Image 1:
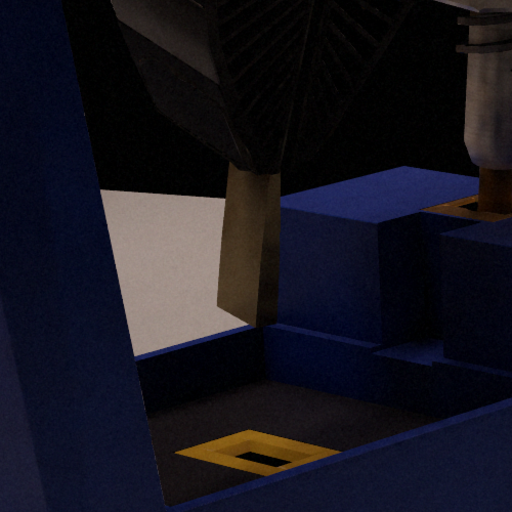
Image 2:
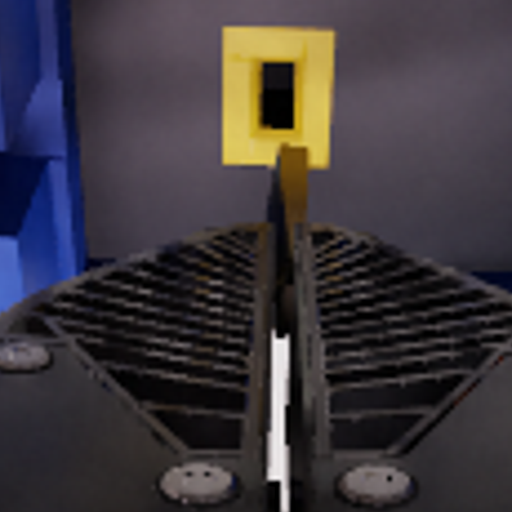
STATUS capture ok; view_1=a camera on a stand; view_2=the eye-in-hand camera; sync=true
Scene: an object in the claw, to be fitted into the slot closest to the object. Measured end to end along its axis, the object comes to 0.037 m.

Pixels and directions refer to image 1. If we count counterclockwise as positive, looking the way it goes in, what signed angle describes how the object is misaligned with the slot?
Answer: -8°
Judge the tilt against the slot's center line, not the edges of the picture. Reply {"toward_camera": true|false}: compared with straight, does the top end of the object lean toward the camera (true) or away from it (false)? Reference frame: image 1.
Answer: {"toward_camera": true}
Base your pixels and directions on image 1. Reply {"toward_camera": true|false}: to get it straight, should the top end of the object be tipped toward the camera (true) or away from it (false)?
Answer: {"toward_camera": false}
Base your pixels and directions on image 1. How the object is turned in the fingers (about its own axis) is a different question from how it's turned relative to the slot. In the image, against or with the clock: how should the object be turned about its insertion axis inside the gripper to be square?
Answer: against the clock
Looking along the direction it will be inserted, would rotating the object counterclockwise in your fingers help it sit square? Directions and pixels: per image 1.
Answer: Yes
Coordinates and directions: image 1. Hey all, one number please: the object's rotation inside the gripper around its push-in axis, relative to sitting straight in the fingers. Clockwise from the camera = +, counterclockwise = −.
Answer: 9°
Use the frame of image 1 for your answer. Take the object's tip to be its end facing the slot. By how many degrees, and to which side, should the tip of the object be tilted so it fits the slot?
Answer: 6° to the right
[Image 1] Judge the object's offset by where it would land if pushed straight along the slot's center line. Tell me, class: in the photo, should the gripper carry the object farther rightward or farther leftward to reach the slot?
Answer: It should carry it farther rightward.
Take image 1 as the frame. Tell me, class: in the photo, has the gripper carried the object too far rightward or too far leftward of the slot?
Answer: It has carried it too far leftward.
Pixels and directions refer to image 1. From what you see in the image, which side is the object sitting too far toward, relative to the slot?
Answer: The left
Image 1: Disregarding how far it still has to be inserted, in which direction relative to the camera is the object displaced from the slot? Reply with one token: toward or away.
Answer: toward
